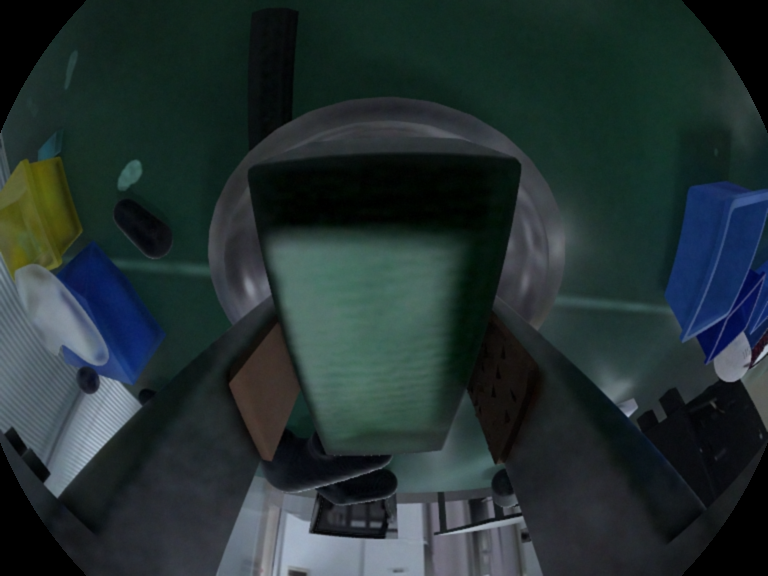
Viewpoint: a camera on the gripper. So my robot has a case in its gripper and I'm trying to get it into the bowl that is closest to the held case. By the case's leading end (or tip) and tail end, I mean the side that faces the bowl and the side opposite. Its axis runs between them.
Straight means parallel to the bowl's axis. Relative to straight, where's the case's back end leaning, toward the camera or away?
It's leaning toward the camera.

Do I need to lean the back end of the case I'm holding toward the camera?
No.

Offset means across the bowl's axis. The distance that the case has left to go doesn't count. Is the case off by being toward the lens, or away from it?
Toward the lens, 32.7 mm.

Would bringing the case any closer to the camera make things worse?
Yes

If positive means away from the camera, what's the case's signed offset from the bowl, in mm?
-32.7 mm
